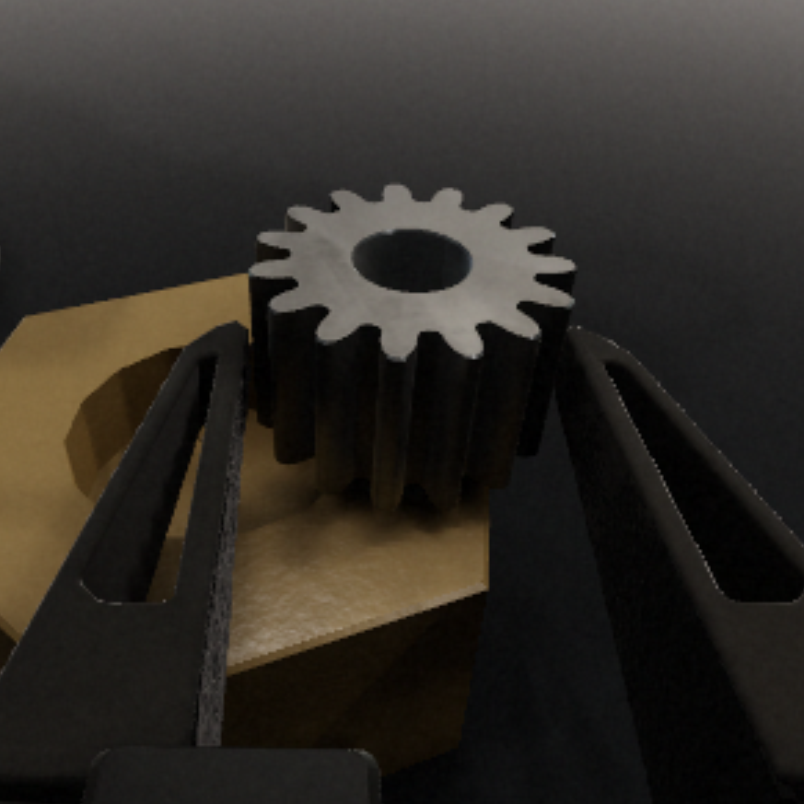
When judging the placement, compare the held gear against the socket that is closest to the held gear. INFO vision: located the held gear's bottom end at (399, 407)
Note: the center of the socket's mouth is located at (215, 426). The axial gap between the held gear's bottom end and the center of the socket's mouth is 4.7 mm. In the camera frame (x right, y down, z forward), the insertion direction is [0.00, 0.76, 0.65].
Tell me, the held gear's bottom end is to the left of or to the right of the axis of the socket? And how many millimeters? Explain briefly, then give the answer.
Leading end at (399, 407), socket at (215, 426)
Gap along the axis ≈ 4.7 mm
Pushed straight in, it lands at (397, 431)
Its miss has a component of 182.6 px to the right
Scale that way ≈ 6.59 px/mm
Offset = 182.6 / 6.59 = 27.7 mm
Answer: Right, 27.7 mm
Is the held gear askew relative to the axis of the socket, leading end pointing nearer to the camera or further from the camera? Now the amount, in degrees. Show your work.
Leading end at (399, 407)
20 mm back along its center line: (409, 294)
If it were straight, that would be at (406, 292)
The difference has a component of 1.5 px nearer to the camera
At about 4.19 px/mm, that's 1.5 / 4.19 = 0.4 mm
Its tail end leans asin(0.4 / 20) = 1° that way, so its leading end points further from the camera
Answer: Further, 1 degree
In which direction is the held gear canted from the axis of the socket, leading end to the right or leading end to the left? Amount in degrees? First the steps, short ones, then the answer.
Leading end at (399, 407)
20 mm back along its center line: (409, 294)
If it were straight, that would be at (406, 292)
The difference has a component of 1.9 px to the right
At about 7.52 px/mm, that's 1.9 / 7.52 = 0.3 mm
Its tail end leans asin(0.3 / 20) = 1° that way, so its leading end points to the left
Answer: Left, 1 degree
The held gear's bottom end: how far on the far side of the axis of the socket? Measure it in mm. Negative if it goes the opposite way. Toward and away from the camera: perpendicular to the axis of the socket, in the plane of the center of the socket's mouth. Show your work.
Leading end at (399, 407), socket at (215, 426)
Gap along the axis ≈ 4.7 mm
Pushed straight in, it lands at (397, 431)
Its miss has a component of 10.4 px nearer to the camera
Scale that way ≈ 4.39 px/mm
Offset = 10.4 / 4.39 = 2.4 mm
Answer: -2.4
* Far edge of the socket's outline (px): (223, 340)
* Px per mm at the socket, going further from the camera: 4.4
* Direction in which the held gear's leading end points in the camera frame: [-0.02, 0.75, 0.66]
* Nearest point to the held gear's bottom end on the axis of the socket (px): (212, 402)
